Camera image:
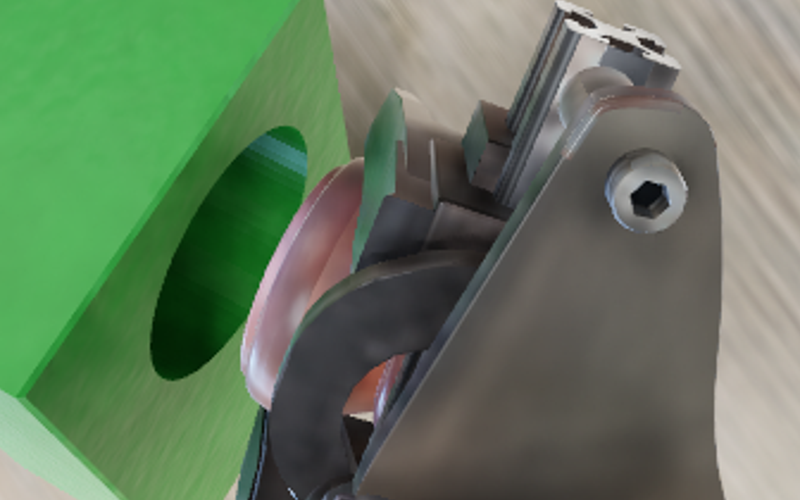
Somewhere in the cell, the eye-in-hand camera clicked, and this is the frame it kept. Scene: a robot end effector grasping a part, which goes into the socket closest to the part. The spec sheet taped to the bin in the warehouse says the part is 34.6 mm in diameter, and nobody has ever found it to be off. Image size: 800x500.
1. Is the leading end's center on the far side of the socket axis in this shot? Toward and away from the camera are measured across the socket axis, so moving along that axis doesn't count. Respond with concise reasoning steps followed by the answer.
Leading end at (296,270), socket at (233,254)
Gap along the axis ≈ 10.2 mm
Pushed straight in, it lands at (228,235)
Its miss has a component of 13.6 px towards the camera
Scale that way ≈ 2.66 px/mm
Offset = 13.6 / 2.66 = 5.1 mm
Answer: no
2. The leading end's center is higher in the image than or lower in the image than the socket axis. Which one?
higher
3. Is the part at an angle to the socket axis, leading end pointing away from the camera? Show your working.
If it were straight, the part would be seen about 73° from end-on
It's seen about 77° from end-on
Its back end leans 77 - 73 = 4° away from the camera, so its leading end points towards the camera
Answer: no
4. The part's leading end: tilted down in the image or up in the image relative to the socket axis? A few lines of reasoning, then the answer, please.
Leading end at (296,270)
10 mm back along its center line: (366,303)
If it were straight, that would be at (364,305)
The difference has a component of 2.7 px up in the image
At about 7.99 px/mm, that's 2.7 / 7.99 = 0.3 mm
Its back end leans asin(0.3 / 10) = 2° that way, so its leading end points down in the image
Answer: down
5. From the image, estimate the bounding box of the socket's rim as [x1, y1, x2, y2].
[150, 125, 307, 380]
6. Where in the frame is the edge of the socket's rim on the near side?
(185,230)
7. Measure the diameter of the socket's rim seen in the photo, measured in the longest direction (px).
282 px
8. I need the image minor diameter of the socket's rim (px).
97 px
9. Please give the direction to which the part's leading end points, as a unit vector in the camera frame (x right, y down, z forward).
[-0.89, -0.42, 0.16]
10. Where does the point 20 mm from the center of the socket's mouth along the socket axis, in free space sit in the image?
(364,322)
